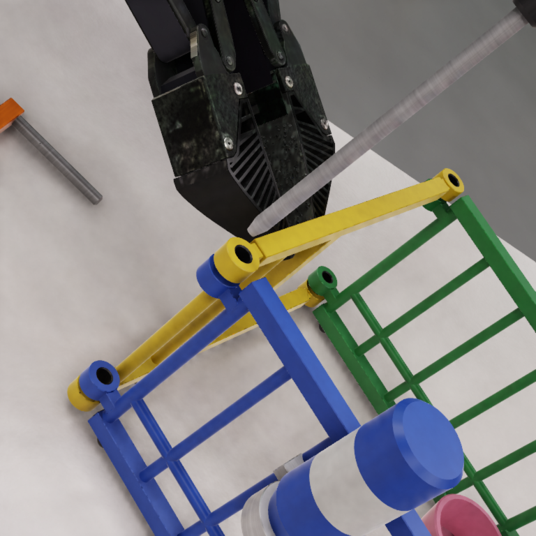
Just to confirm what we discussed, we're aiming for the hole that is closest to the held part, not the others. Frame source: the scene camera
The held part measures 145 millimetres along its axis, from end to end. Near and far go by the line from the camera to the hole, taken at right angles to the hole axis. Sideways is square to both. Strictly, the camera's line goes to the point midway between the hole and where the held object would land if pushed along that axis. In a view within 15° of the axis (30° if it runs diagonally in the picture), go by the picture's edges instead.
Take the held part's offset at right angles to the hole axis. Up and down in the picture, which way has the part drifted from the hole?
Up

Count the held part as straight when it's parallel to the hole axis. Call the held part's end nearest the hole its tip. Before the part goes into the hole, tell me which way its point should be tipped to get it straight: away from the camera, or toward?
Away

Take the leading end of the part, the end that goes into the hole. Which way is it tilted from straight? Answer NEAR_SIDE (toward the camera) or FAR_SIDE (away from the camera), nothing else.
NEAR_SIDE

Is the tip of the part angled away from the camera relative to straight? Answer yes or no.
no
